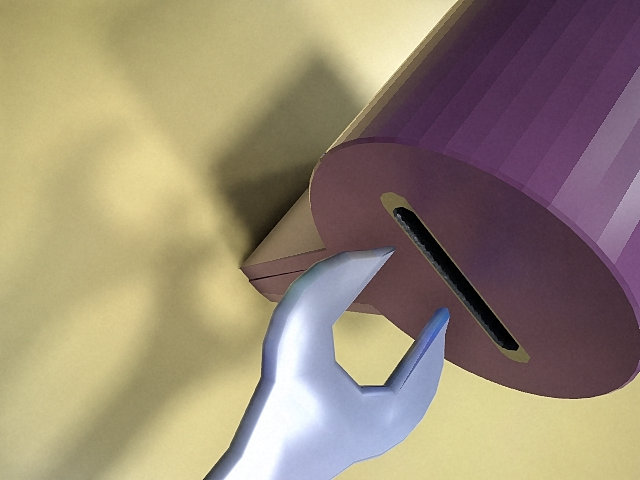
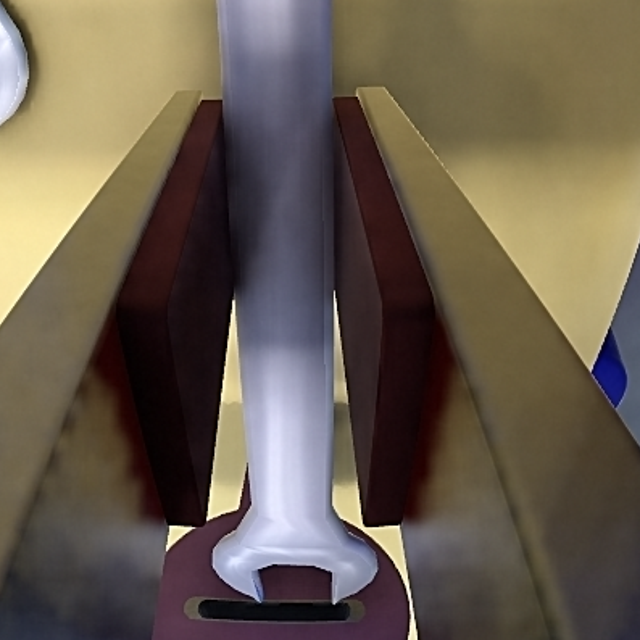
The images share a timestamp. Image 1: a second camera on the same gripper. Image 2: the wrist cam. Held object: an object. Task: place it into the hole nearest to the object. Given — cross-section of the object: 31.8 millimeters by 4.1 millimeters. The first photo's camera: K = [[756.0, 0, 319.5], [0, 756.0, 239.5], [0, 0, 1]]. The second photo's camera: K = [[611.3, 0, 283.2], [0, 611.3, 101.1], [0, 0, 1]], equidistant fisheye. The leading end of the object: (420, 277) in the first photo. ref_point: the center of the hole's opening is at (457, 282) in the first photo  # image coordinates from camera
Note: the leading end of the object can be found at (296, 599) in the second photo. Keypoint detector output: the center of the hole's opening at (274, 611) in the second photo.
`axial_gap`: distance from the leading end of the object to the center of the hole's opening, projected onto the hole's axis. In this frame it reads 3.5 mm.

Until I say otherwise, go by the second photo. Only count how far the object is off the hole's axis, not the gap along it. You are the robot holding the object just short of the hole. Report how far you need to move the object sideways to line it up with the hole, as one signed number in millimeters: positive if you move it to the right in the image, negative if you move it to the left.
-5 mm
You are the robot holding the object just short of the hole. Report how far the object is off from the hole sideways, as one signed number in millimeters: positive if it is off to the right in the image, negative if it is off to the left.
+5 mm
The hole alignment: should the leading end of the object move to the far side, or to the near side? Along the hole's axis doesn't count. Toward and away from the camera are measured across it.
Near side
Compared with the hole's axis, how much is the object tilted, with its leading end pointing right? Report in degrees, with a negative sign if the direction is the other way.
-1
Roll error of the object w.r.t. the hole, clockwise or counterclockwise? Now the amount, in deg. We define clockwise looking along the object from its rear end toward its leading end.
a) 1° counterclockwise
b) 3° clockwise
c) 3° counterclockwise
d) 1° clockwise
b
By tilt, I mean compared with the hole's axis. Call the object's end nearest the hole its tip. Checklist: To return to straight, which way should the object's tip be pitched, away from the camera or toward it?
The tip should be pitched 6° away from the camera.
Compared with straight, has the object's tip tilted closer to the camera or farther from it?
Closer to the camera.
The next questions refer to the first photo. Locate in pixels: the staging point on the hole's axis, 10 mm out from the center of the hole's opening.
(425, 330)
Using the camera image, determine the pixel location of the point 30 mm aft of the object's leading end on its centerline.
(298, 429)
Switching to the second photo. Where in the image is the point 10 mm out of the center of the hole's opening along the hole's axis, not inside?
(271, 597)
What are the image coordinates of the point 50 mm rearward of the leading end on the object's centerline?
(292, 467)
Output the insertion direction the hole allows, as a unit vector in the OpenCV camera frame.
[0.03, 0.91, 0.41]
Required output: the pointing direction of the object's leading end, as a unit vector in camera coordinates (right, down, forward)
[0.03, 0.95, 0.31]
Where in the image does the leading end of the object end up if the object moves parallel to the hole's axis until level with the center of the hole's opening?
(296, 603)
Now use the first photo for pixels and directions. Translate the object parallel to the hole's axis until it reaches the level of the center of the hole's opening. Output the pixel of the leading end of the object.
(432, 261)
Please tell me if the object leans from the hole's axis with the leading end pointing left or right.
Right
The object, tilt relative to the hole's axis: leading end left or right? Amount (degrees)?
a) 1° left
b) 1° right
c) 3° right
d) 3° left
c
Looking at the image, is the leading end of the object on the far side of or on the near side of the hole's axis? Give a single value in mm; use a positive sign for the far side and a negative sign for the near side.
-1
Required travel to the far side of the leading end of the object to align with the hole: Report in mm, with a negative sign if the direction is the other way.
1
